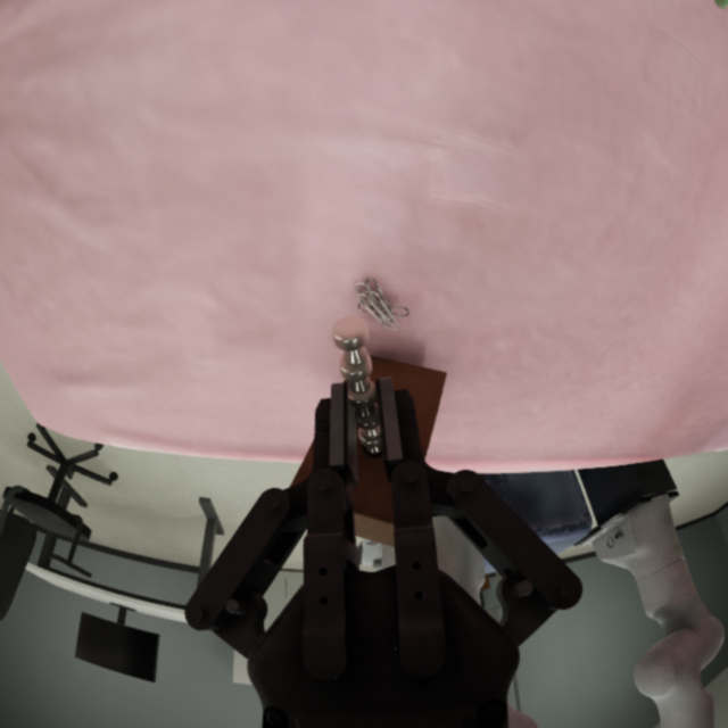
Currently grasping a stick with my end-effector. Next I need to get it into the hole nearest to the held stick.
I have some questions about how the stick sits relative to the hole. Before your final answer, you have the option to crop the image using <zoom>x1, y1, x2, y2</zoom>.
<zoom>300, 370, 420, 490</zoom>
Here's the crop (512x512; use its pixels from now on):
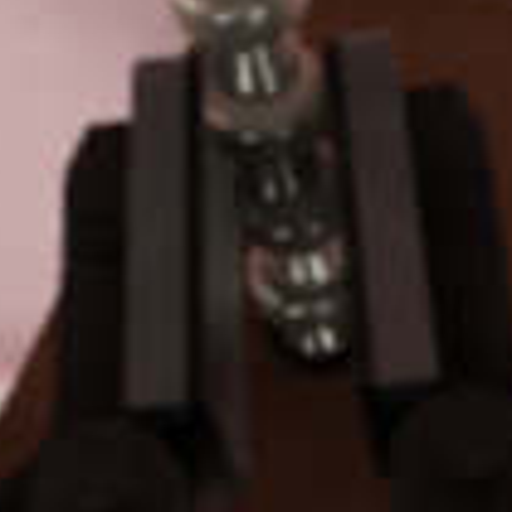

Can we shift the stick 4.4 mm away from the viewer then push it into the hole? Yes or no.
No. Swing the stick's rear end 7° to the right and 6° away from the viewer, pivoting on its leading end. Then make that move, and push it straight in.

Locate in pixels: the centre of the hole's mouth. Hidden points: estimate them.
(323, 323)

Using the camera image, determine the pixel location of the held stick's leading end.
(319, 330)

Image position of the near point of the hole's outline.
(321, 372)

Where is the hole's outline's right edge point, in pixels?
(382, 325)

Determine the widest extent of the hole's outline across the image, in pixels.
117 px

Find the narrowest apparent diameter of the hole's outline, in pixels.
95 px

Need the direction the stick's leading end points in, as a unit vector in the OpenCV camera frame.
[0.14, 0.64, 0.75]

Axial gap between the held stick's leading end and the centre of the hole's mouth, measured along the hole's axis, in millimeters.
5.3 mm

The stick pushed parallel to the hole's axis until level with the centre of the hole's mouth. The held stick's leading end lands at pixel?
(318, 353)

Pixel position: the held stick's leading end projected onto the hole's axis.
(324, 299)
